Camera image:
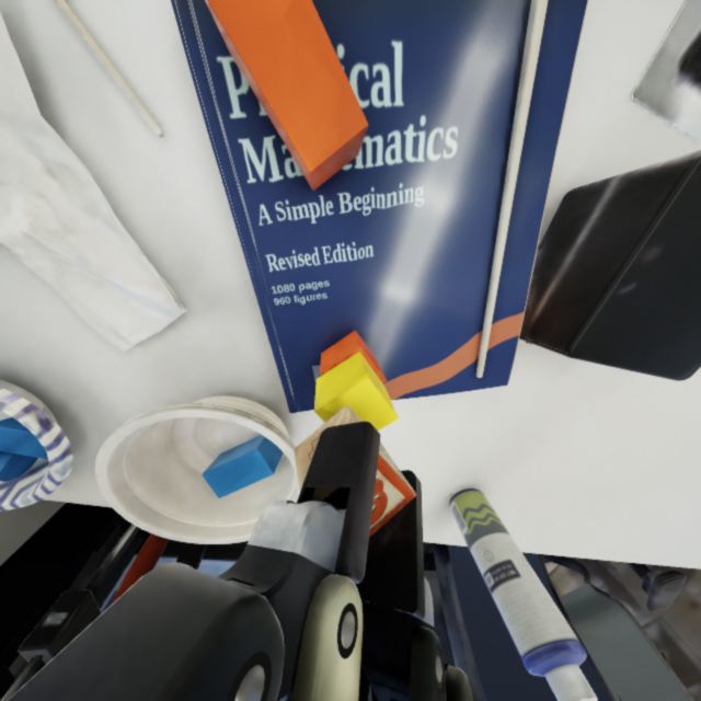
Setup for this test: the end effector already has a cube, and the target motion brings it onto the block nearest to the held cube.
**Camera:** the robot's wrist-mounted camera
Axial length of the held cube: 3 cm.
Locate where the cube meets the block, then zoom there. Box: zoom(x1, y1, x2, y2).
zoom(260, 330, 490, 560)
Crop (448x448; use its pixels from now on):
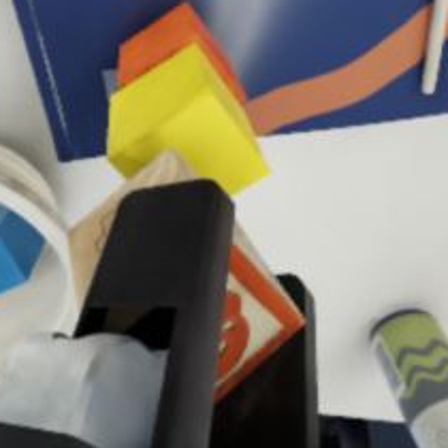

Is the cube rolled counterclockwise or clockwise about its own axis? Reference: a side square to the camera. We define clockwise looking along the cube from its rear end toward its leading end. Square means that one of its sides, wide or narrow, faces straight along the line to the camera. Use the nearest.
Counterclockwise

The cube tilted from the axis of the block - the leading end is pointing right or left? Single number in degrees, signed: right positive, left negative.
-14

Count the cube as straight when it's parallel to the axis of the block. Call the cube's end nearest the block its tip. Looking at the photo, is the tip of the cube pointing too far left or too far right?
It's pointing too far left.

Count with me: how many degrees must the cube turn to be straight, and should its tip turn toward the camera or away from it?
4 degrees, toward the camera.

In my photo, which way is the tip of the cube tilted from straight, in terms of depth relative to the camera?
Away from the camera

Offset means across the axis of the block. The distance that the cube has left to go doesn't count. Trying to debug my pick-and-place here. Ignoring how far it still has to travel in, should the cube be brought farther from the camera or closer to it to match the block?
Closer
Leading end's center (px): [155, 224]
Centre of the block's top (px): [191, 167]
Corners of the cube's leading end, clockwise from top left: [62, 232], [170, 143], [236, 217], [142, 297]
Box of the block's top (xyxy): [104, 92, 273, 232]
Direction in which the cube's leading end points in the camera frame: [-0.32, -0.29, 0.90]
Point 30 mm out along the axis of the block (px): [212, 275]
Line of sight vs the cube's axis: 43 deg
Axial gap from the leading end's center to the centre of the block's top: 9.2 mm
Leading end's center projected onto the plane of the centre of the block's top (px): [153, 196]
